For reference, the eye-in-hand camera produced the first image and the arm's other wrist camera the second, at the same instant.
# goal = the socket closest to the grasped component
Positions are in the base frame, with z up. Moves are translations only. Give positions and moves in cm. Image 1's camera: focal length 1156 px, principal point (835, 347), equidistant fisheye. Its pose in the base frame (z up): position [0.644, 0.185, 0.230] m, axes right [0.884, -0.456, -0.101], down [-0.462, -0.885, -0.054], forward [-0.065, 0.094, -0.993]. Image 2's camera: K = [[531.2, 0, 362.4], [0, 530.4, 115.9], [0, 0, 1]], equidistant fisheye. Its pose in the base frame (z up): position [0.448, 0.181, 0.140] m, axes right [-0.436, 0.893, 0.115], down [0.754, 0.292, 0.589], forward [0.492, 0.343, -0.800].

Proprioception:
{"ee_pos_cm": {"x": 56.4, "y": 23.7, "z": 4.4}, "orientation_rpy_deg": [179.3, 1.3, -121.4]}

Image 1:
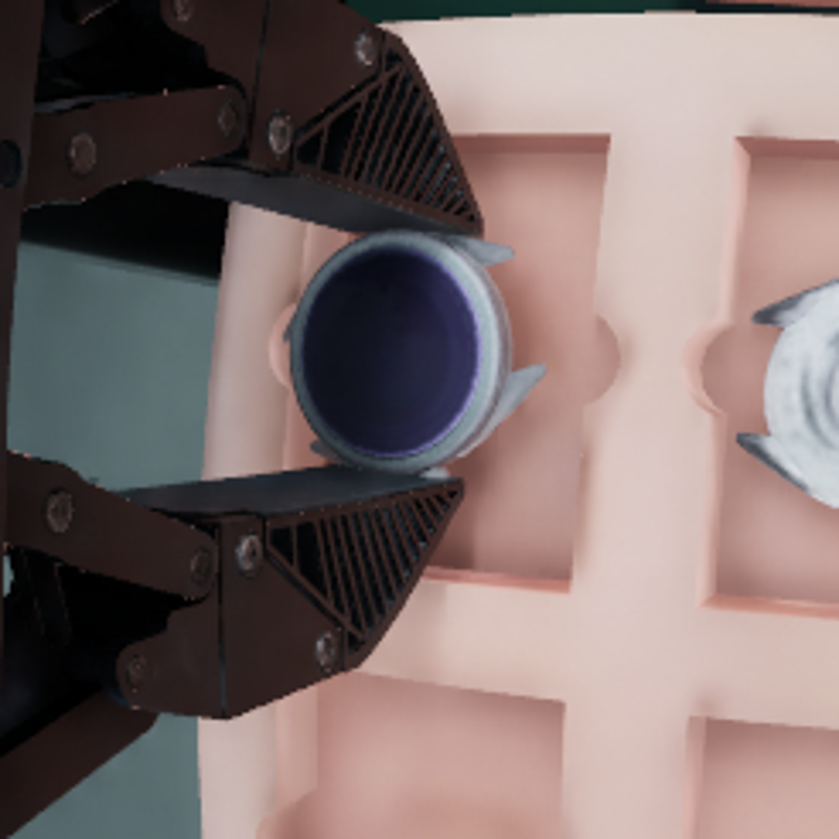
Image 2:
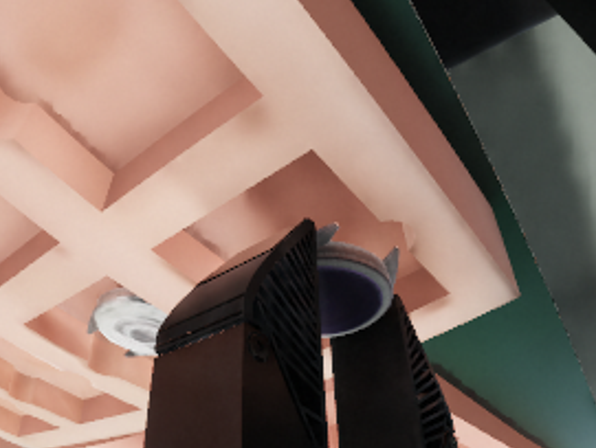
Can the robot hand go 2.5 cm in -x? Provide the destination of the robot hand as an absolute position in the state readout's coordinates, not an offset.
{"x": 53.9, "y": 23.7, "z": 4.4}
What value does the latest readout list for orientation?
[179.3, 1.3, -121.4]
